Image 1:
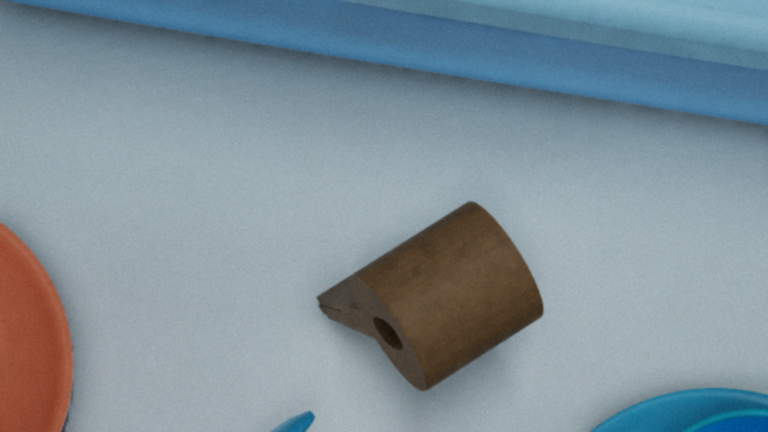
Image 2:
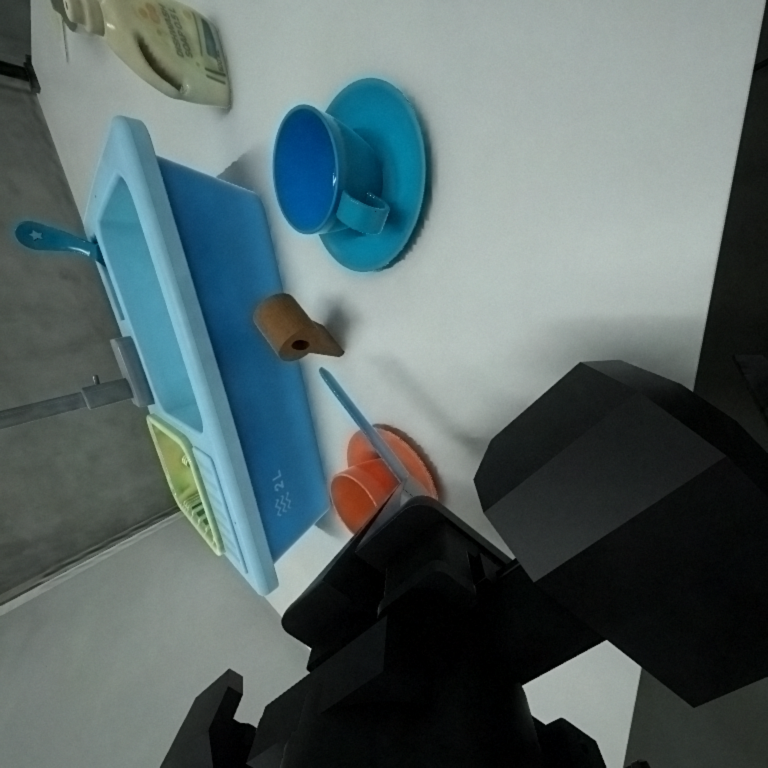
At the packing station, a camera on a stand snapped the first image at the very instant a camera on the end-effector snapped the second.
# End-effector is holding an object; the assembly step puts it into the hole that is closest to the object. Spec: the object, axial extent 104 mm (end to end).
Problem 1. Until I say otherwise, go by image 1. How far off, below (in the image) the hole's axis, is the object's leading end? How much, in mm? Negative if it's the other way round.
6.4
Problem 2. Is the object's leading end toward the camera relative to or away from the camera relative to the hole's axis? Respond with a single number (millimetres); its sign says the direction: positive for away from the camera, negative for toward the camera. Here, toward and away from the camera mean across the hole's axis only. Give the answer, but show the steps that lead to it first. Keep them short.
Image 1: leading end at (311, 414), hole at (387, 333)
Image 2: leading end at (321, 368), hole at (300, 345)
Let g be the gap along the axis, d the offset away from image 1's camera, and s the offset downward in image 1
s ≈ 6.4 mm
In image 1 it looks 24.8 mm out along the axis: 0.98 g + 0.2 d = 24.8
In image 2 it looks 1.6 mm across the axis (right is positive): 0.62 d + 0.78 s = 1.6
Solving: g = 26.4 mm, d = -5.5 mm
Final answer: -5.5
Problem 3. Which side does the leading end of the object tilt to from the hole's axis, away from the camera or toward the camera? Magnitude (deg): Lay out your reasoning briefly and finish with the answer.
If it were straight, the object would be seen about 81° from end-on
It's seen about 77° from end-on
Its back end leans 81 - 77 = 4° toward the camera, so its leading end points away from the camera
Final answer: Away, 4°
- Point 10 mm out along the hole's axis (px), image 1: (352, 355)
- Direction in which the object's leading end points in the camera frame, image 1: [0.79, -0.54, 0.29]
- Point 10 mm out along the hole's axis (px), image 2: (308, 355)
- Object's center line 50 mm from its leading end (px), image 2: (367, 429)
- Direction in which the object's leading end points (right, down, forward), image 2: [-0.60, -0.72, 0.35]
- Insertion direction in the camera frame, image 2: [-0.61, -0.74, 0.27]
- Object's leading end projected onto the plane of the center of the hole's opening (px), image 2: (298, 338)
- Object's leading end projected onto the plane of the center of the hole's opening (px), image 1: (406, 354)
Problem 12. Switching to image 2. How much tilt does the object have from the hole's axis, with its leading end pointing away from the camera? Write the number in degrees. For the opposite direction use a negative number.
5
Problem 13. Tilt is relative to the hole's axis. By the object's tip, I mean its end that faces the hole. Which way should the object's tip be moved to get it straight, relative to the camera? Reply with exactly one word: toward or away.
toward
